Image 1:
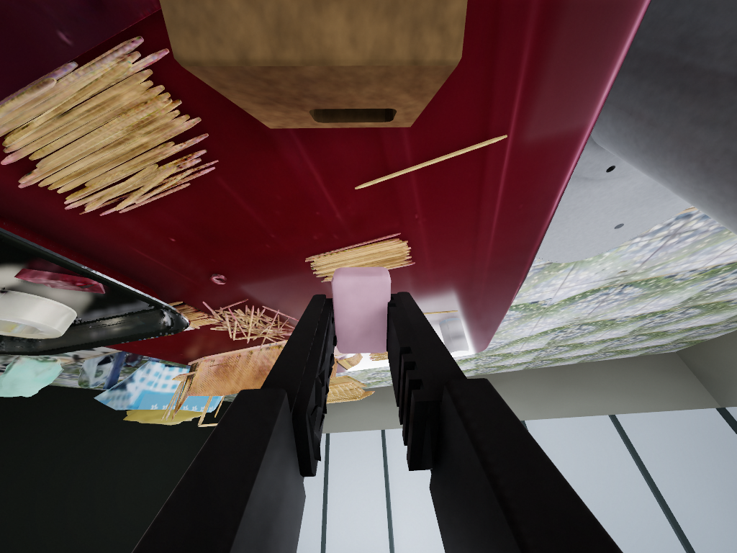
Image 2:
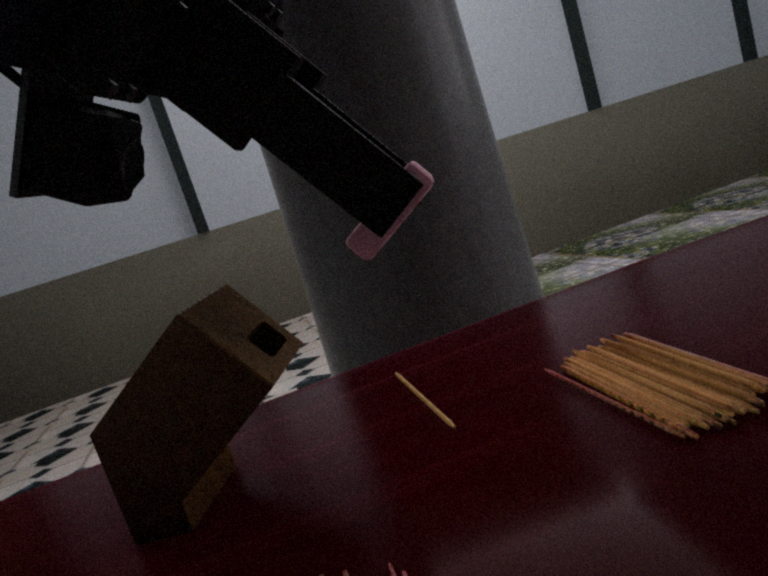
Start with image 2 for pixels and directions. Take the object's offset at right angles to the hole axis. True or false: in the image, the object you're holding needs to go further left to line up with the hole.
True
